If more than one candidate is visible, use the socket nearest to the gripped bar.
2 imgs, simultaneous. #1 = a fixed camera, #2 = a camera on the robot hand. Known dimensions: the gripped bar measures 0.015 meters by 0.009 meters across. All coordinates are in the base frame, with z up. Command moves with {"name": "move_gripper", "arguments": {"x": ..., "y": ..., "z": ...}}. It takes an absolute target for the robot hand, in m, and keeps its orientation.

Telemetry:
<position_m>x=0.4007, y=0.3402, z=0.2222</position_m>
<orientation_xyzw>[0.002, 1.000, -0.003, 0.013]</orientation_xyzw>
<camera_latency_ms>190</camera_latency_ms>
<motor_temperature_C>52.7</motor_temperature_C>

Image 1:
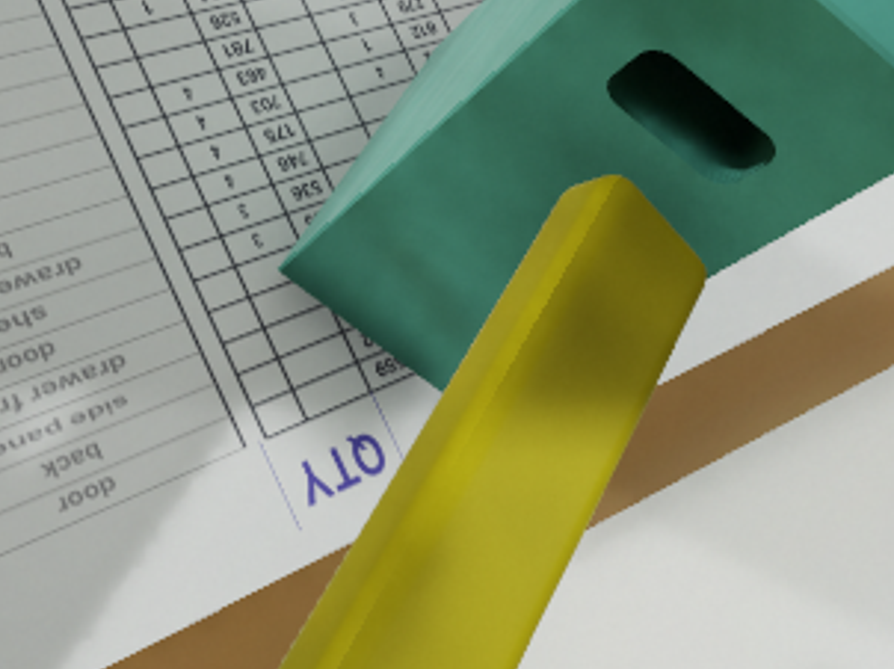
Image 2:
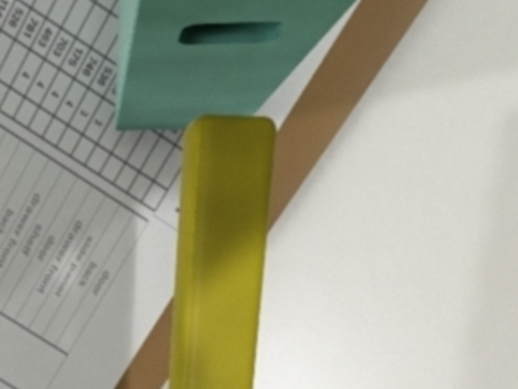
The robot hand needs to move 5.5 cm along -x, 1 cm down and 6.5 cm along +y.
{"name": "move_gripper", "arguments": {"x": 0.3457, "y": 0.4052, "z": 0.2122}}
